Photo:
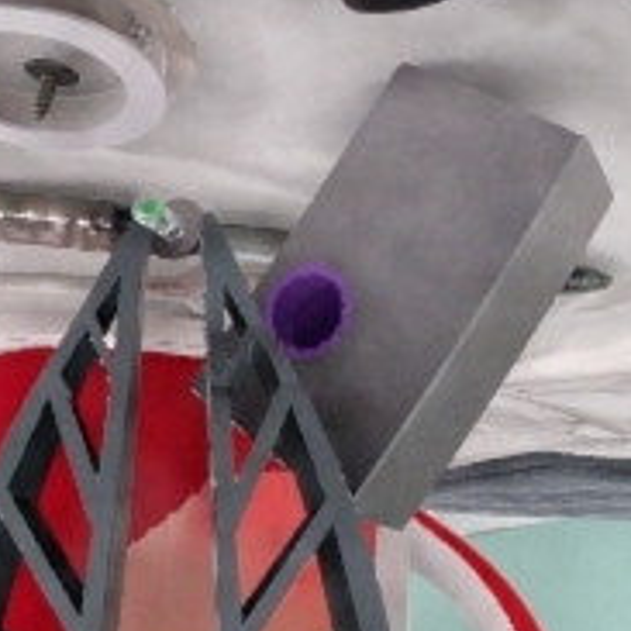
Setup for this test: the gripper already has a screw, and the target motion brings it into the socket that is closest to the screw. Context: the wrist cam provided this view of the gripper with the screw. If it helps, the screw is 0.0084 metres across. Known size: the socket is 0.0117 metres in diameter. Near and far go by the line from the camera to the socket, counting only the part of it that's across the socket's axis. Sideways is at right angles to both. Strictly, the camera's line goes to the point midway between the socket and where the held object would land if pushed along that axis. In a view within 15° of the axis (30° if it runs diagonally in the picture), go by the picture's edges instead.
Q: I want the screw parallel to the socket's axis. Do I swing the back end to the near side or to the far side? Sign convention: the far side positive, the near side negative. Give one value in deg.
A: +3.3
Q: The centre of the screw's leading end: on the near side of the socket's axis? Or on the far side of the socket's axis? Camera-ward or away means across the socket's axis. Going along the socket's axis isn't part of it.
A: Far side
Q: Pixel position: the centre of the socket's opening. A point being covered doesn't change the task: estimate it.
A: (306, 311)
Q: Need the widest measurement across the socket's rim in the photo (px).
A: 81
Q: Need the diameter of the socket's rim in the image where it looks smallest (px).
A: 66
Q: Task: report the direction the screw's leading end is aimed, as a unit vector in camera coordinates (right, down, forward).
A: [0.54, 0.32, 0.78]
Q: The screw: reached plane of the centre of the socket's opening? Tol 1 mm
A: No
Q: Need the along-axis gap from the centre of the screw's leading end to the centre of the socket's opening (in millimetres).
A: 24.8
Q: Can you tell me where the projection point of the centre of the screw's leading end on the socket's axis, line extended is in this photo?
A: (212, 250)
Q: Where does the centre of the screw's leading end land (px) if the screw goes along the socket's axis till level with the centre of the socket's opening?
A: (280, 296)
